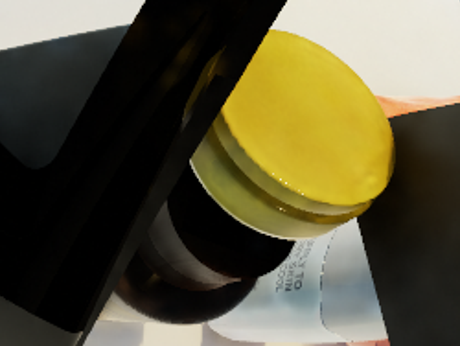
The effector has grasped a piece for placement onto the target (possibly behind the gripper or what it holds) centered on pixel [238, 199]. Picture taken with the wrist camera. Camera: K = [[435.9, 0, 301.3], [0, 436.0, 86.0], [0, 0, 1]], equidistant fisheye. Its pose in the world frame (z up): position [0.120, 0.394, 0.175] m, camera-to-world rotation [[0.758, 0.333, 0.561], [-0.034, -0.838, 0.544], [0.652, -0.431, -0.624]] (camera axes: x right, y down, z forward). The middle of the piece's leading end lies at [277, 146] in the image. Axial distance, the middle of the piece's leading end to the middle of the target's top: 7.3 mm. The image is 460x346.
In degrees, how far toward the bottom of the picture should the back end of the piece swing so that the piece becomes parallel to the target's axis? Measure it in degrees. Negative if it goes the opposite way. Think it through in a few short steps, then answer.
Leading end at [277, 146]
10 mm back along its center line: [303, 118]
If it were straight, that would be at [309, 128]
The difference has a component of 11.3 px toward the top of the picture
At about 5.35 px/mm, that's 11.3 / 5.35 = 2.1 mm
Its back end leans asin(2.1 / 10) = 12° that way, so its leading end points toward the bottom of the picture
Answer: 12
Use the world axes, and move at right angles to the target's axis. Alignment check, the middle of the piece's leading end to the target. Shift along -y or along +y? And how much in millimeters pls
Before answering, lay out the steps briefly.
Move toward the bottom of the picture ≈ 6.1 mm, along [0.57, -0.82, 0.00]
Move to the far side ≈ -9.1 mm, along [0.82, 0.57, 0.00]
y: 6.1 × -0.82 + -9.1 × 0.57 = -10.2 mm
Answer: -y, 10.2 mm
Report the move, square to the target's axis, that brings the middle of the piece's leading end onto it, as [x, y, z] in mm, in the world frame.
[-4.1, -10.2, 0.0]
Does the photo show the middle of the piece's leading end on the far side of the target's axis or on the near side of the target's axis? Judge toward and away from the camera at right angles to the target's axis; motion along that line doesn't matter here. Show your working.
Leading end at [277, 146], target at [238, 199]
Gap along the axis ≈ 7.3 mm
Pushed straight on, it lands at [256, 157]
Its miss has a component of 34.2 px to the far side
Scale that way ≈ 3.74 px/mm
Offset = 34.2 / 3.74 = 9.1 mm
Answer: far side
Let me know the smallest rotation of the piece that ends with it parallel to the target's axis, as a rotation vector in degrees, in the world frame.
[10, 8, 0]
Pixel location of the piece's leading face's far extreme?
[333, 119]
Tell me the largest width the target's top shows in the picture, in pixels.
159 px
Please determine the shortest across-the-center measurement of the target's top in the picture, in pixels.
127 px
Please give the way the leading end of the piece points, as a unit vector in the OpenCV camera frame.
[-0.53, 0.60, 0.60]
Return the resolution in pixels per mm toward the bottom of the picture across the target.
5.0
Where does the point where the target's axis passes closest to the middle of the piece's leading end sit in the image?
[260, 190]
